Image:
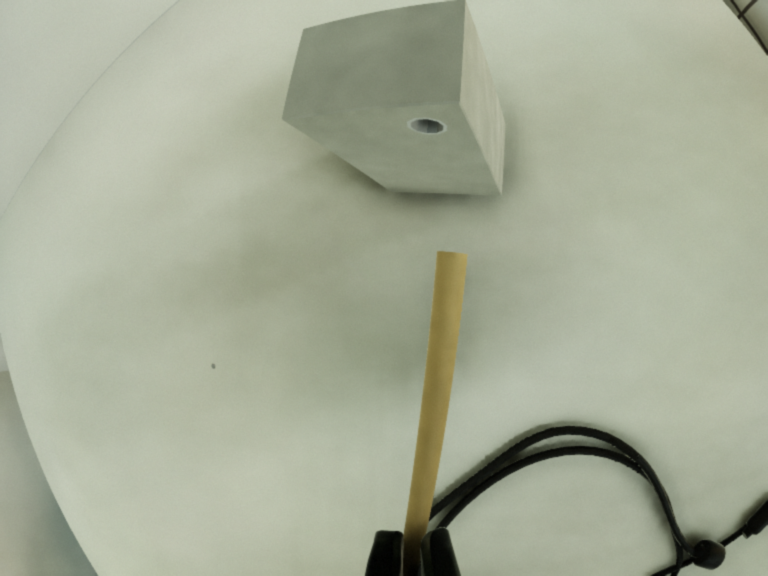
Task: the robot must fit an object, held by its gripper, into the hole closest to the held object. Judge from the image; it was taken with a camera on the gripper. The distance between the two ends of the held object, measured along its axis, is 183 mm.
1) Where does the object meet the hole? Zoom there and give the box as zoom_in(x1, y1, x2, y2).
zoom_in(250, 30, 660, 440)
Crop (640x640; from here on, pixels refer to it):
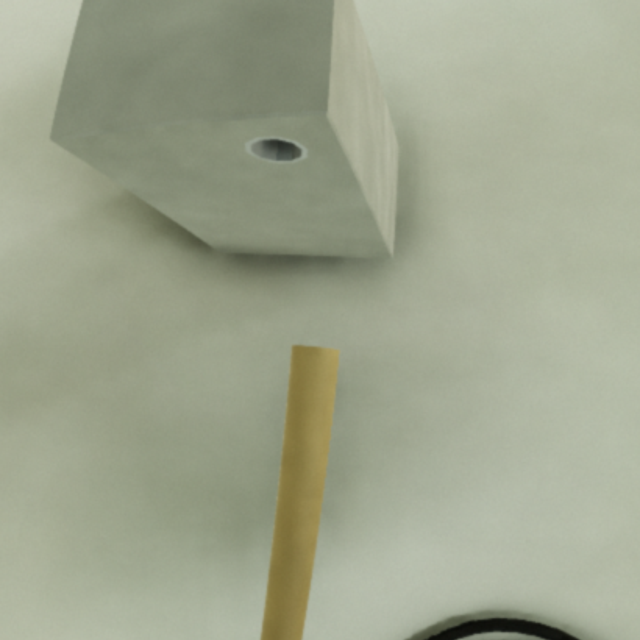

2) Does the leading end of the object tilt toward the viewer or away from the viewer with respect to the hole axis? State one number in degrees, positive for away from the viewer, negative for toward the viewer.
-3

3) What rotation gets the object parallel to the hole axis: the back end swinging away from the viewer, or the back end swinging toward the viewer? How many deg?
3° toward

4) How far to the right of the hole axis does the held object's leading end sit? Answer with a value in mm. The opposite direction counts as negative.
8.3

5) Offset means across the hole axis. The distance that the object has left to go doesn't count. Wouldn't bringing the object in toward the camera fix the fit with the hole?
No

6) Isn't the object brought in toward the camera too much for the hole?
Yes

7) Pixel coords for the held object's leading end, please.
(315, 348)

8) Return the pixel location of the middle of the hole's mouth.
(276, 150)

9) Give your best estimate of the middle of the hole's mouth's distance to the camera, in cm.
9.1 cm

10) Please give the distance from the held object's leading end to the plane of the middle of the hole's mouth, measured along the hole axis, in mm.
28.7

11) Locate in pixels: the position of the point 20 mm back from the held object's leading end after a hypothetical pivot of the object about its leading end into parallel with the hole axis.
(297, 494)

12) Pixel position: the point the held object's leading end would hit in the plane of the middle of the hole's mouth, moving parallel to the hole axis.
(333, 153)
